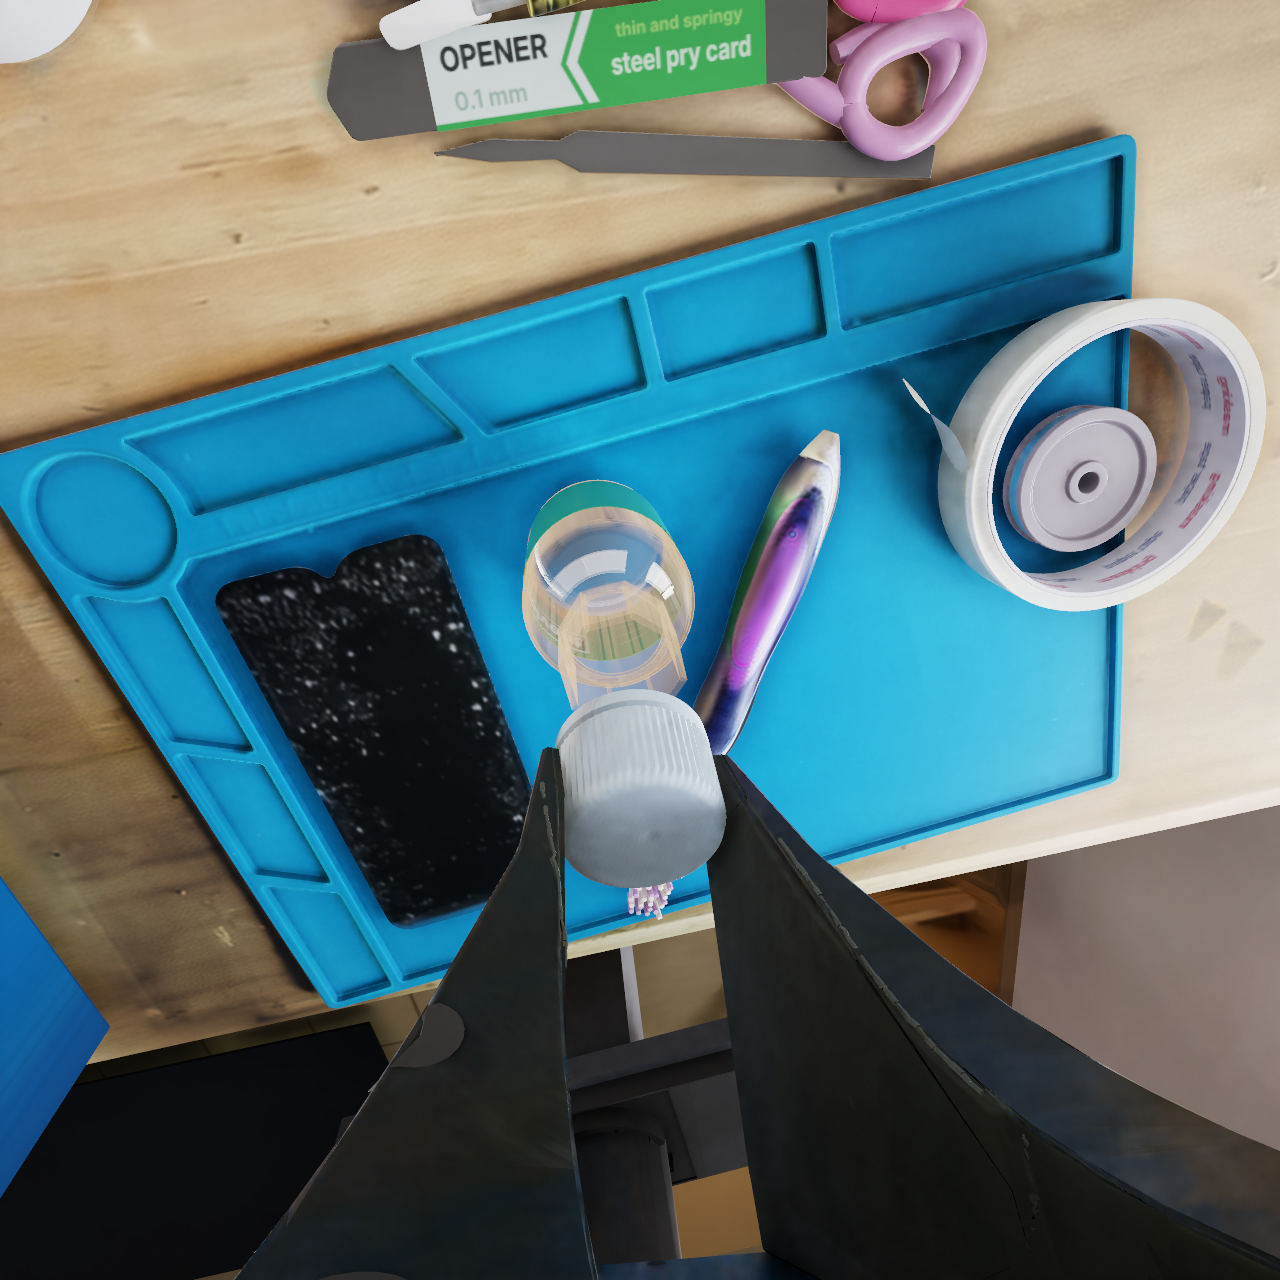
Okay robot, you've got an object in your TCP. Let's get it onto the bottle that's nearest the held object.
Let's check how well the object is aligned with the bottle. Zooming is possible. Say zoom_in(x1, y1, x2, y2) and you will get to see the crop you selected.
zoom_in(460, 490, 890, 920)
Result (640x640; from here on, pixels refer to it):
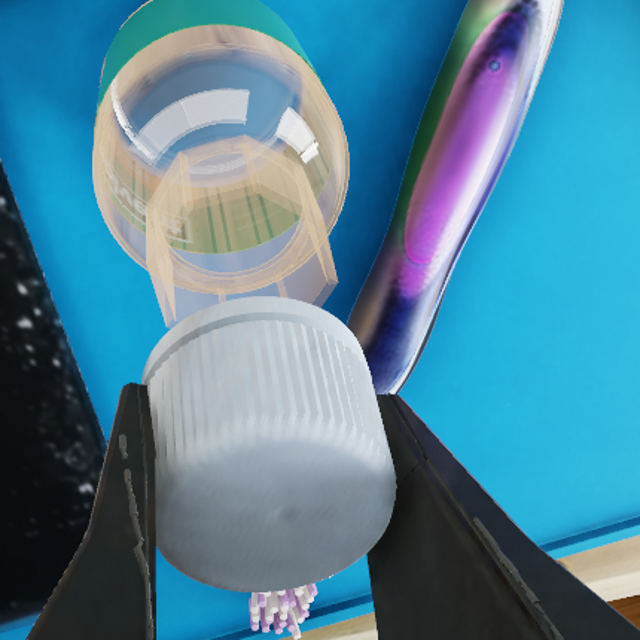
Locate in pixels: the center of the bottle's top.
(243, 273)
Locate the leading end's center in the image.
(254, 385)
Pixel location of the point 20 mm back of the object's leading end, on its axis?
(270, 496)
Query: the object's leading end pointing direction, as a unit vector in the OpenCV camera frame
[-0.11, -0.56, 0.82]
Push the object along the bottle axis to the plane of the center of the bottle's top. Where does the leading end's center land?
(251, 370)
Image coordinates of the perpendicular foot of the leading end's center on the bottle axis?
(246, 286)
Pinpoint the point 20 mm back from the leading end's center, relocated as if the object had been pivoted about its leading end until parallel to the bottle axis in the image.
(271, 472)
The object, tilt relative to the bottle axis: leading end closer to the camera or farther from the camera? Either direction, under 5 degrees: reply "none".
Closer
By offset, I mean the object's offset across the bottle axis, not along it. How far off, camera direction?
15.5 mm too far from the camera.
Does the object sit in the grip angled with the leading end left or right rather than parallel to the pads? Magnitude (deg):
0 degrees
